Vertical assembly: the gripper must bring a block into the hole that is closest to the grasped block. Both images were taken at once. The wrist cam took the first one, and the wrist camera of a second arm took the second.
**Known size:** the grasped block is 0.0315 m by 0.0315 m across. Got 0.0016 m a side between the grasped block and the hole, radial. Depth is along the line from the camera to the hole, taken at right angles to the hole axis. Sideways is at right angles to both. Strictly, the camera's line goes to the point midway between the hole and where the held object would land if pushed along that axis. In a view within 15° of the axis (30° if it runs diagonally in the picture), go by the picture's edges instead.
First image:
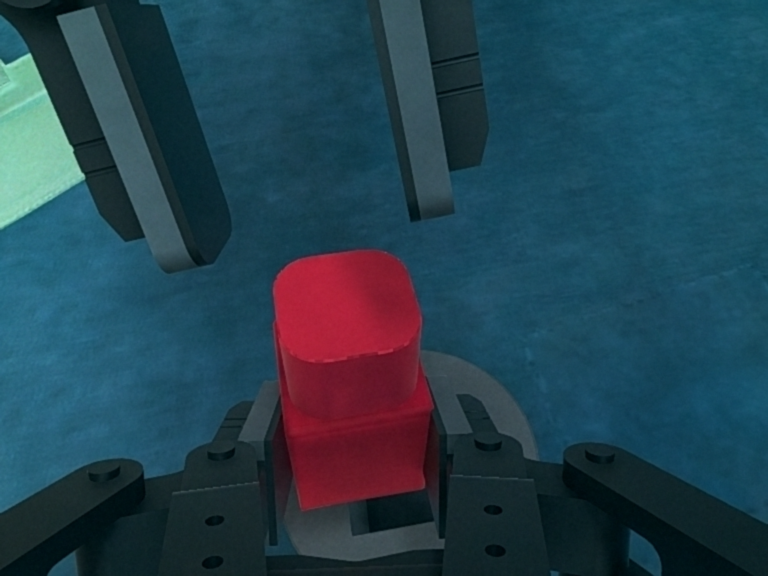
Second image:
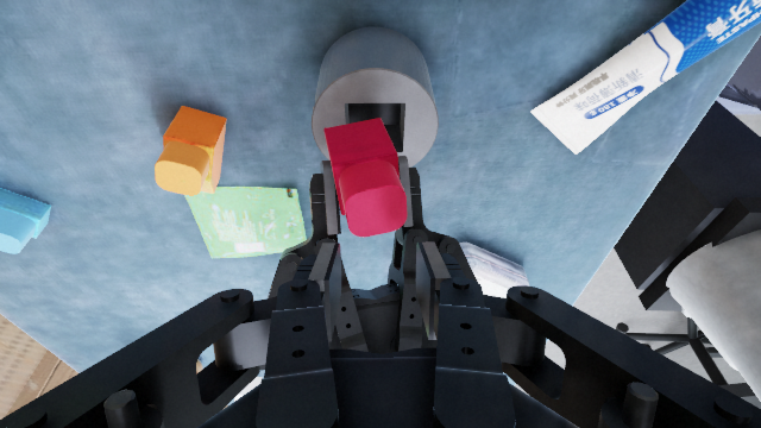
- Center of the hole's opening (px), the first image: (404, 463)
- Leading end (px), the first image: (353, 444)
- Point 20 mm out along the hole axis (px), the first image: (393, 436)
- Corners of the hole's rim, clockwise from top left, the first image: (340, 419), (452, 398), (477, 513), (351, 536)
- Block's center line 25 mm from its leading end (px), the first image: (350, 392)
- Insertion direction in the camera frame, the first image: [0.17, 0.57, 0.80]
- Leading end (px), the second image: (356, 147)
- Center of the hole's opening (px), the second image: (375, 129)
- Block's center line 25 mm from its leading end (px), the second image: (364, 172)
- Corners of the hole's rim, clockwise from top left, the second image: (344, 103), (405, 103), (402, 152), (347, 153)
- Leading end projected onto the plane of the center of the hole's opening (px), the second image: (356, 128)
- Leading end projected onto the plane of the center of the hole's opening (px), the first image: (367, 469)
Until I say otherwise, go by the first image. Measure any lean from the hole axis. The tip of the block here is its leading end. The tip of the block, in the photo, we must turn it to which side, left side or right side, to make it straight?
right
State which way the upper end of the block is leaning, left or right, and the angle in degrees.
Right, 12.0 degrees
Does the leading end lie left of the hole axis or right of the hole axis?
Left
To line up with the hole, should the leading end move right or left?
Right
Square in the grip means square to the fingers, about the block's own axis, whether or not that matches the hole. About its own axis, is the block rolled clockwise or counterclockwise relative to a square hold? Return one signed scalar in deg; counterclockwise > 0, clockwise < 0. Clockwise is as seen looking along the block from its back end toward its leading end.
8.7
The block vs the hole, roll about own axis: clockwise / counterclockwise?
Counterclockwise
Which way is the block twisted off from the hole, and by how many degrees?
Counterclockwise, 4.5°
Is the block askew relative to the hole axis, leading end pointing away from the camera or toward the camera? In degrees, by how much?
2.1 degrees toward
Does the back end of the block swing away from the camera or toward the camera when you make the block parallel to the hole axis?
Toward
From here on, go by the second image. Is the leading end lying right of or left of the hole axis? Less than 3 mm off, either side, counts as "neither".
Left
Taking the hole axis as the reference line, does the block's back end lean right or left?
Right
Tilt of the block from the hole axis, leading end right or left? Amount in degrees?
10.8 degrees left
